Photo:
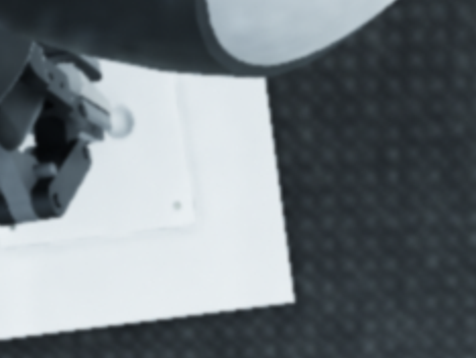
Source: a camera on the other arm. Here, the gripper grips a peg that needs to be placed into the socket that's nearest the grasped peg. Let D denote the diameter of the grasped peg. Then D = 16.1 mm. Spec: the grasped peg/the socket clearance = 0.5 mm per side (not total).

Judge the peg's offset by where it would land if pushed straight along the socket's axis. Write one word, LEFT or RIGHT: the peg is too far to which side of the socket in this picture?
LEFT

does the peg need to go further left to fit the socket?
no
